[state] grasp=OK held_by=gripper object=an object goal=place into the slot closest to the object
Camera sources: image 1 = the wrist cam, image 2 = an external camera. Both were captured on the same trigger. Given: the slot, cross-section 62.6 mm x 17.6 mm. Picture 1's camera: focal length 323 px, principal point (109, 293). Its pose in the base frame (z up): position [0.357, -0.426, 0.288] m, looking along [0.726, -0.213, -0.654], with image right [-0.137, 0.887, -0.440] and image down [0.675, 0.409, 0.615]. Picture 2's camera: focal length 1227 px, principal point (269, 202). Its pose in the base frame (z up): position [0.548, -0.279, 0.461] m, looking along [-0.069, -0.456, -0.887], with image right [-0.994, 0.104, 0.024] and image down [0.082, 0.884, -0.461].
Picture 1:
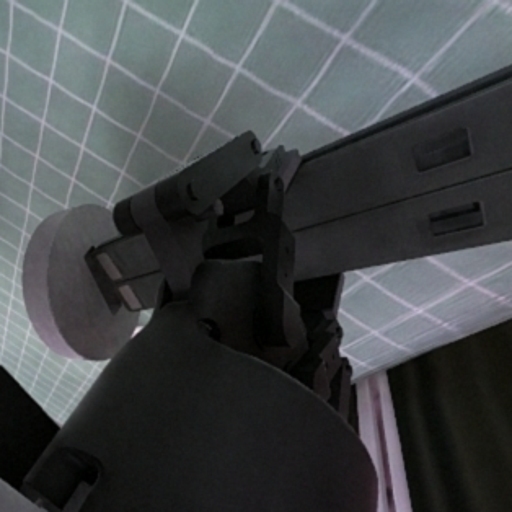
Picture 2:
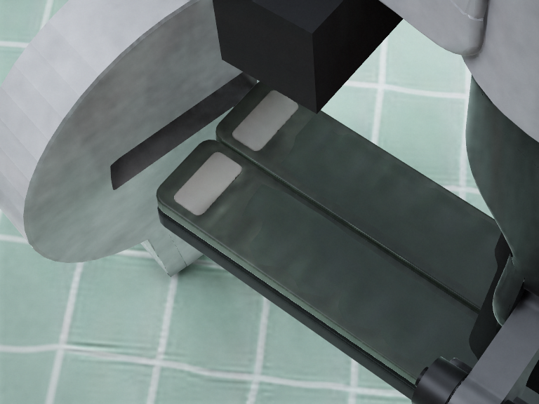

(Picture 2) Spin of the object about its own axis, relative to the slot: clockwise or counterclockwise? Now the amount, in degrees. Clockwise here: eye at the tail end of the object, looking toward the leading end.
clockwise, 0.8 deg
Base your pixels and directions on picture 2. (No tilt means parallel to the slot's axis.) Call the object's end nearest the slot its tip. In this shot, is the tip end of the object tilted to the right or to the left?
It's tilted to the left.
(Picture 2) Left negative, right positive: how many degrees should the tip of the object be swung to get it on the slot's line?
12.1°
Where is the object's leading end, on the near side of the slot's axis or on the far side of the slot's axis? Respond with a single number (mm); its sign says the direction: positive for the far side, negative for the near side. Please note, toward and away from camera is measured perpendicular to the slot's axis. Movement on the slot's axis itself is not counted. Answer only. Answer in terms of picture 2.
+1
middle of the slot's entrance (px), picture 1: (104, 282)
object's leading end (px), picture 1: (113, 279)
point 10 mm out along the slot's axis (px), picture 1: (113, 281)
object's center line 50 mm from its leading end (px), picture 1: (163, 264)
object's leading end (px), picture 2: (209, 144)
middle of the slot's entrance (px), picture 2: (185, 126)
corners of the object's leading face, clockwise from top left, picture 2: (262, 75), (262, 101), (155, 215), (151, 192)
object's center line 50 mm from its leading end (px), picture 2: (331, 225)
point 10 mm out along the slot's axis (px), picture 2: (204, 146)
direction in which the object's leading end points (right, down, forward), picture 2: [-0.79, -0.53, 0.30]
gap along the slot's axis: 10 mm
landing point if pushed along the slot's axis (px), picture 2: (189, 124)
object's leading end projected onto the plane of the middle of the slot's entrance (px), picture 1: (103, 280)
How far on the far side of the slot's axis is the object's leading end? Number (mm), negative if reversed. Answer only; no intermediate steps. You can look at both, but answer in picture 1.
-1
